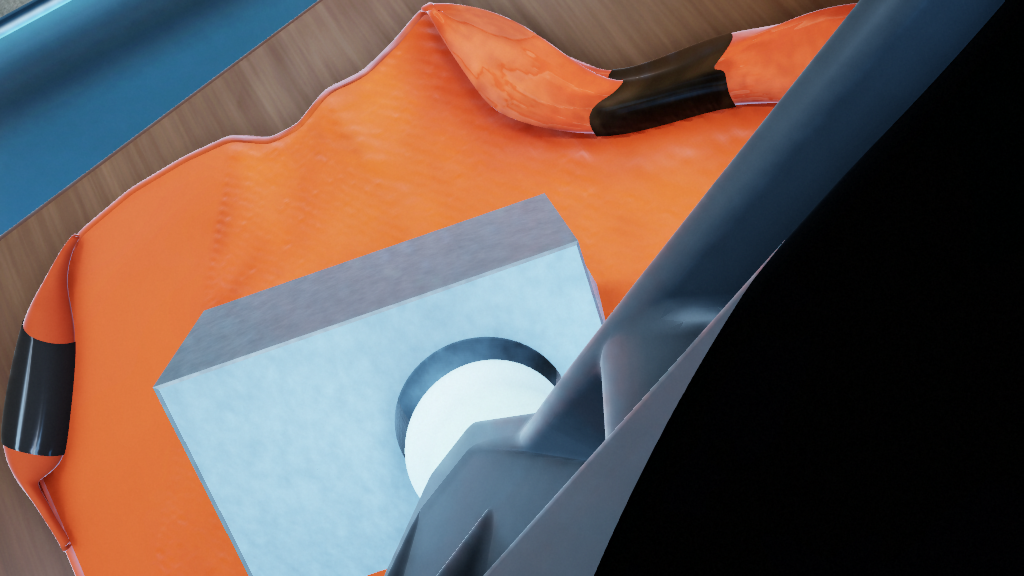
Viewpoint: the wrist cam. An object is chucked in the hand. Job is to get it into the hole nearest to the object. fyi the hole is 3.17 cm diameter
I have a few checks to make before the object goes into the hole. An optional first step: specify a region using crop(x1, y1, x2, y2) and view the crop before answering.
crop(340, 216, 700, 576)
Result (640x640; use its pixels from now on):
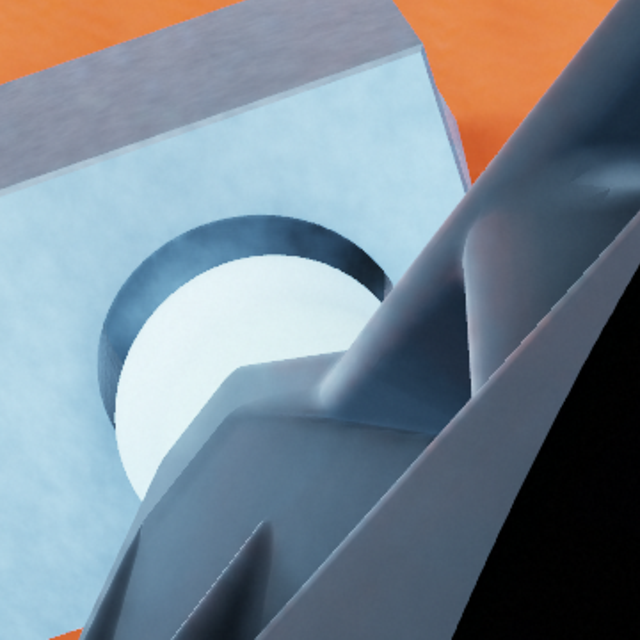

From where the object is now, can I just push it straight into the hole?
No. Tilt the object's back end 11.0° to the left and 10.3° away from the viewer, pivoting on its leading end. Then slide it straight in.

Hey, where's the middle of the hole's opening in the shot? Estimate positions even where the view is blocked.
[256, 362]

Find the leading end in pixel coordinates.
[265, 404]

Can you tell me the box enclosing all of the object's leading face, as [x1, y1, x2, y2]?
[113, 253, 410, 552]

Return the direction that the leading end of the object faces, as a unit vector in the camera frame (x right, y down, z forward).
[-0.27, -0.10, 0.96]

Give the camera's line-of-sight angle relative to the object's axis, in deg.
20.8

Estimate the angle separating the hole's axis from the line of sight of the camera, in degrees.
26.5

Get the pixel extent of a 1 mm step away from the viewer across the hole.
9.0

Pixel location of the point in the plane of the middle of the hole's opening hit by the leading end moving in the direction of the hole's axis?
[259, 368]

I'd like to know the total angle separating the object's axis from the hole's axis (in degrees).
15.0
